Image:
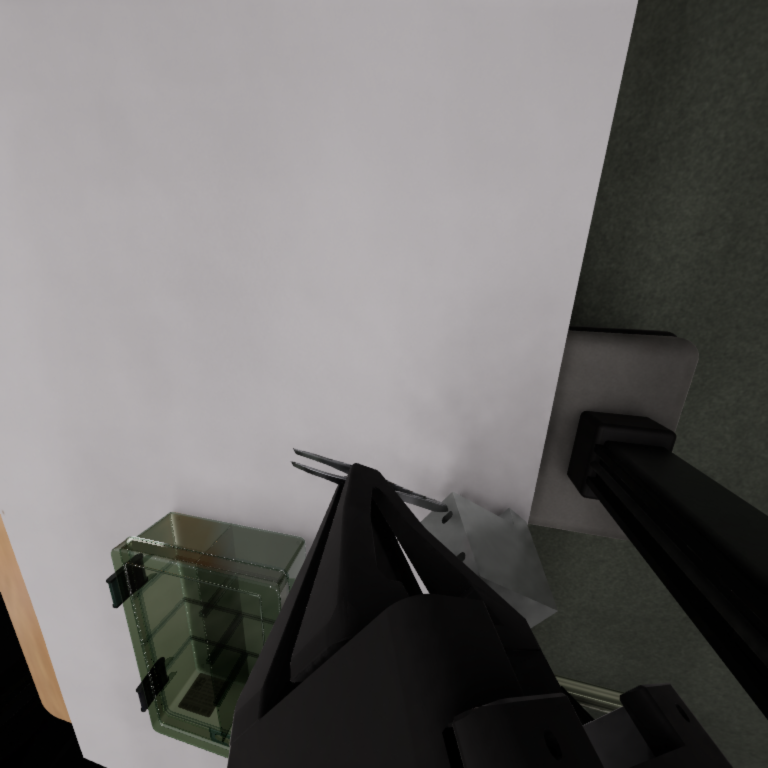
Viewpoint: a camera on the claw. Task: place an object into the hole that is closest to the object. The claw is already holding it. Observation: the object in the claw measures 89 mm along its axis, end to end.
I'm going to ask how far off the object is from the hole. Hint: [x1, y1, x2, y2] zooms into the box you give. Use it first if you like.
[390, 450, 490, 550]
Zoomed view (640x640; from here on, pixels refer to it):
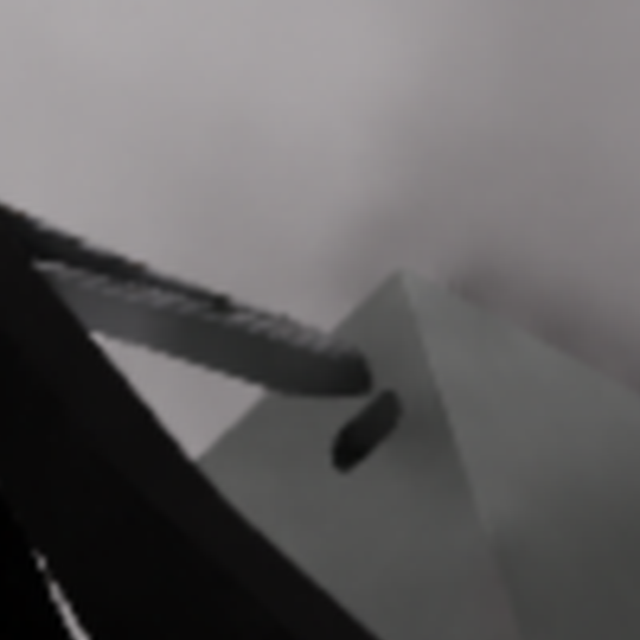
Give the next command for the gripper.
Tilt the object's tail end 6° up in the image and 7° away from the camera, pivoting on its leading end. Move the object 3.4 mm down in the image and 0.8 mm towards the camera. Then slide it straight in.
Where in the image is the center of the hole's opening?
[365, 431]
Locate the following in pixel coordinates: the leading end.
[366, 384]
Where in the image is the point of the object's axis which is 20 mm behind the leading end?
[184, 321]
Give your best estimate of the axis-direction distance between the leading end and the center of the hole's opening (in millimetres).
1.0
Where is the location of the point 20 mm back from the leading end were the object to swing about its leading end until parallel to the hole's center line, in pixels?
[178, 287]
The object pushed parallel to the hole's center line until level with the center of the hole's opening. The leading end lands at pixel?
[375, 388]
